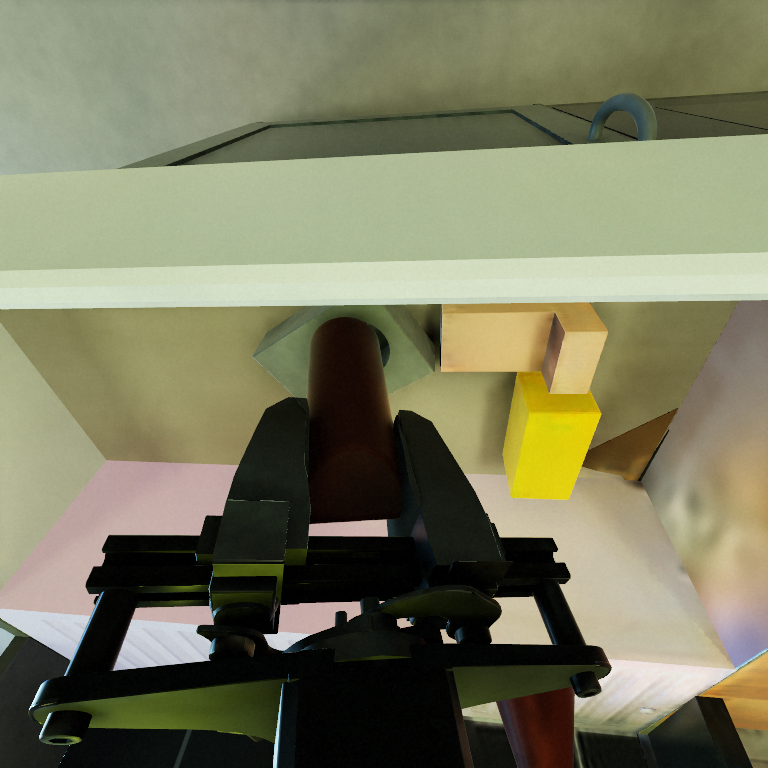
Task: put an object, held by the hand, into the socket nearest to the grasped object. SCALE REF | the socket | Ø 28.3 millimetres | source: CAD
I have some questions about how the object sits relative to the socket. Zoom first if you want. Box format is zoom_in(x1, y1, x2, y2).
zoom_in(180, 210, 580, 610)
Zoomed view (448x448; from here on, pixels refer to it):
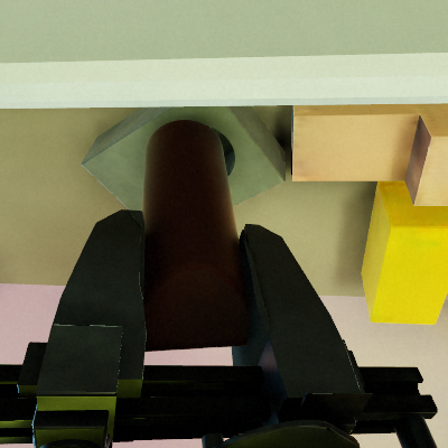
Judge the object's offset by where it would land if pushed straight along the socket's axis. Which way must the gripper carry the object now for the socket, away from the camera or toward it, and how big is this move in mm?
Away from the camera, 4.8 mm.
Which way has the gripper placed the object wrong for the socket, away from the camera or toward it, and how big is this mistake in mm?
Toward the camera, 4.8 mm.
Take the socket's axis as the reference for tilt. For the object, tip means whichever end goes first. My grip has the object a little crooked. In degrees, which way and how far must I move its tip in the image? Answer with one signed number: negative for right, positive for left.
-11°
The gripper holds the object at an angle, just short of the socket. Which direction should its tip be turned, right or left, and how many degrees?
Right, 11 degrees
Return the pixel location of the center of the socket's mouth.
(196, 157)
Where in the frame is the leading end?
(184, 152)
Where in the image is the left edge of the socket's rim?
(159, 146)
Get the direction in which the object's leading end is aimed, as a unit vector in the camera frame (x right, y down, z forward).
[-0.11, -0.64, 0.76]
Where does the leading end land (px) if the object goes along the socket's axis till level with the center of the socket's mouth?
(187, 143)
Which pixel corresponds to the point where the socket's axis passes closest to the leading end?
(194, 166)
